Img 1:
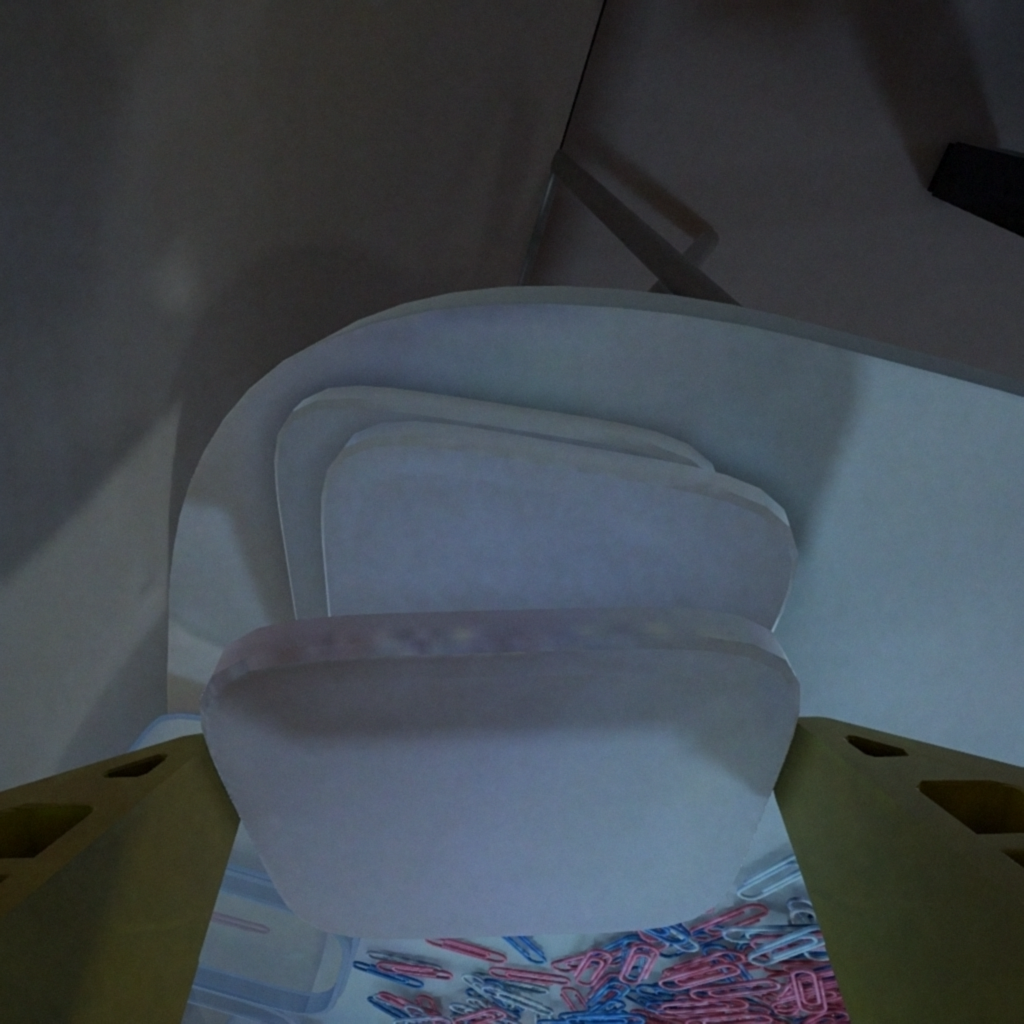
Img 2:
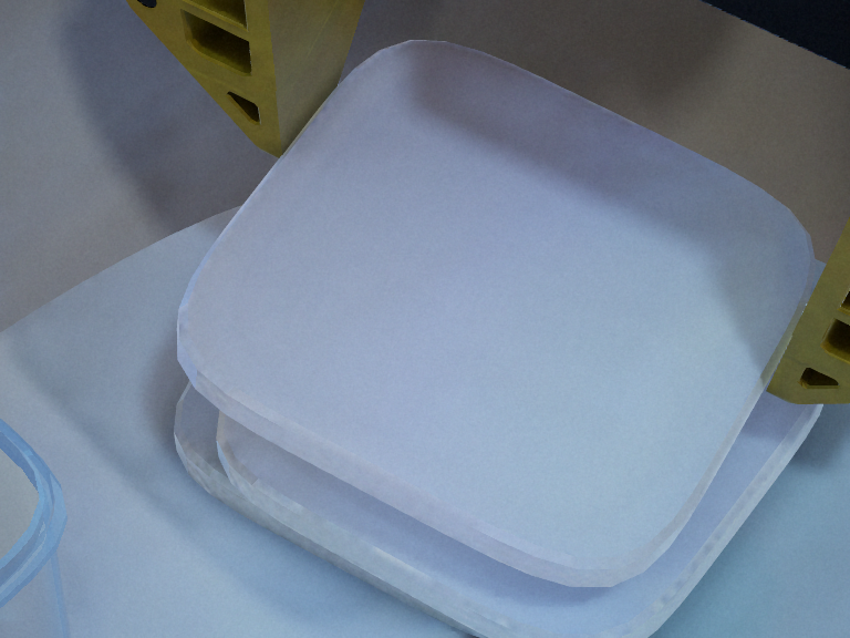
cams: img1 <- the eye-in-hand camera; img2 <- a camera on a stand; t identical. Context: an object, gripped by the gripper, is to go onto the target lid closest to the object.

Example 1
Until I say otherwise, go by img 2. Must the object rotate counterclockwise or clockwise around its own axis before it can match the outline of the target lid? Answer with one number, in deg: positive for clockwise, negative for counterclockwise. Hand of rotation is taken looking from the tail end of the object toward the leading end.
7

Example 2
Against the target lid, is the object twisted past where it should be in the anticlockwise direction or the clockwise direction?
anticlockwise

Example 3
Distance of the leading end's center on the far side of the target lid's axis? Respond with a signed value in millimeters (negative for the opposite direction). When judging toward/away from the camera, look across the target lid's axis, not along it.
-6

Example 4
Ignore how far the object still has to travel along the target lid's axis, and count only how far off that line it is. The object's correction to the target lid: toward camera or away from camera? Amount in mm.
Away from camera, 6 mm.

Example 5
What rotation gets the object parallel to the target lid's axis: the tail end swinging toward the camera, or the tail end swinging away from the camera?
away

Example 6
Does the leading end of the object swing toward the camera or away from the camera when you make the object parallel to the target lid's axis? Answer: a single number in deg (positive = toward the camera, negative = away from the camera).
5

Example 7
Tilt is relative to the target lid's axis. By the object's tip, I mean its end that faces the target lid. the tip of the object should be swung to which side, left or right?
right

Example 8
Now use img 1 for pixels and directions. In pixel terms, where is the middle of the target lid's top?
(532, 645)

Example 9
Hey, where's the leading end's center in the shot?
(505, 790)

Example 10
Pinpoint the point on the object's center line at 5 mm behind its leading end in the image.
(505, 821)

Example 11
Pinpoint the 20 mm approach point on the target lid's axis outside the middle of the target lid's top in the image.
(516, 738)

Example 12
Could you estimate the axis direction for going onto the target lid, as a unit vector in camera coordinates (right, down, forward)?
[0.15, -0.57, 0.80]

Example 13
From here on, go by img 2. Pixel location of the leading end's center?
(501, 305)

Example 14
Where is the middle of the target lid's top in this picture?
(527, 385)

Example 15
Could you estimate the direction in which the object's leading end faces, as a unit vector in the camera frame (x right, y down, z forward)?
[-0.13, 0.59, 0.80]

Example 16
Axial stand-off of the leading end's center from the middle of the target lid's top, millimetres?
25 mm

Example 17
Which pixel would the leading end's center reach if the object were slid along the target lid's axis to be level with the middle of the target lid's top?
(501, 412)

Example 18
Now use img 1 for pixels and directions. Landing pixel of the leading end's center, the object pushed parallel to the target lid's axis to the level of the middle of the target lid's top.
(526, 669)

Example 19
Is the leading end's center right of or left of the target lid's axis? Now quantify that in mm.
0 mm
